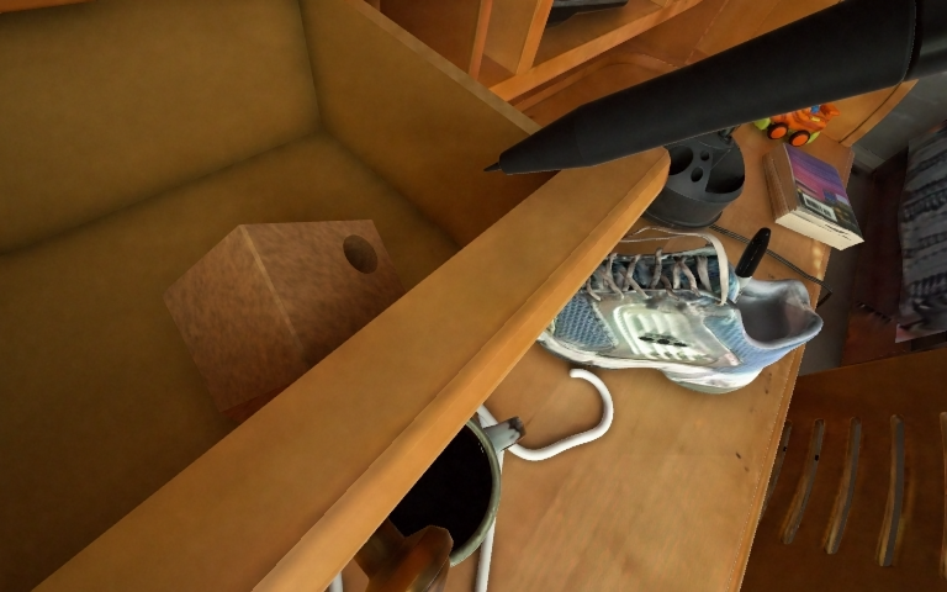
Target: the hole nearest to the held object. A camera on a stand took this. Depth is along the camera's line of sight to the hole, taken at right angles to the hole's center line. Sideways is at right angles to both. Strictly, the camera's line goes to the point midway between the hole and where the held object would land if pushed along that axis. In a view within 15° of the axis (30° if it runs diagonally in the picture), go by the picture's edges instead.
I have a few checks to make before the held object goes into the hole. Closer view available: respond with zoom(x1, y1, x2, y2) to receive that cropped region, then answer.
zoom(260, 60, 640, 440)
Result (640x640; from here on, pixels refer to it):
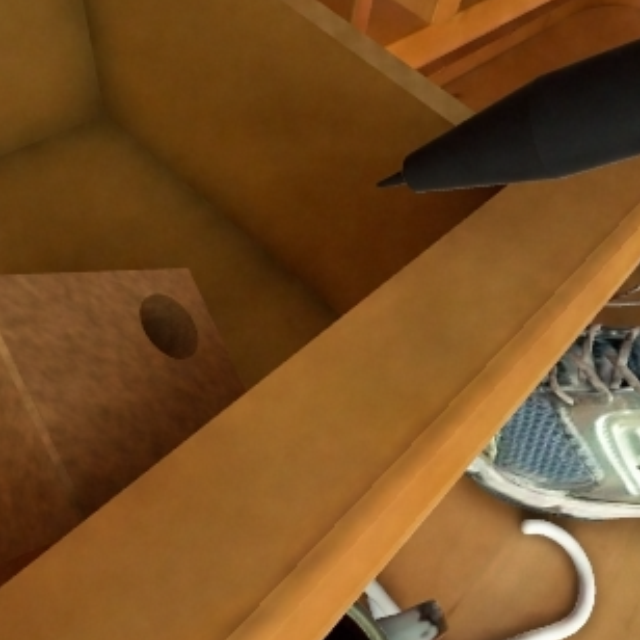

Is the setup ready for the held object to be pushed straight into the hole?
No. Swing the held object's rear end 10° toward the top of the picture and 20° further from the camera, pivoting on its leading end. Shift the held object 1.1 mm toward the bottom of the picture and 3.4 mm nearer to the camera. Then guide it straight in.

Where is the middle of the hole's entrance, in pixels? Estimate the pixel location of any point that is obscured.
(170, 326)

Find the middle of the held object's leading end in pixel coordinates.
(377, 185)

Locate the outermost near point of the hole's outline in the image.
(149, 339)

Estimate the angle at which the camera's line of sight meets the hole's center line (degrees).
50°

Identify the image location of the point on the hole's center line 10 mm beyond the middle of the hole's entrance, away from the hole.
(222, 293)

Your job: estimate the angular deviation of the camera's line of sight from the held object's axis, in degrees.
54°

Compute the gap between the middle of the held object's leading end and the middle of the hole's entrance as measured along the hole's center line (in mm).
33.3 mm

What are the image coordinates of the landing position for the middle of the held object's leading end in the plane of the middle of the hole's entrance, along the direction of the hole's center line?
(179, 311)

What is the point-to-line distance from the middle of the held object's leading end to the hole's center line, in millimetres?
3.6 mm
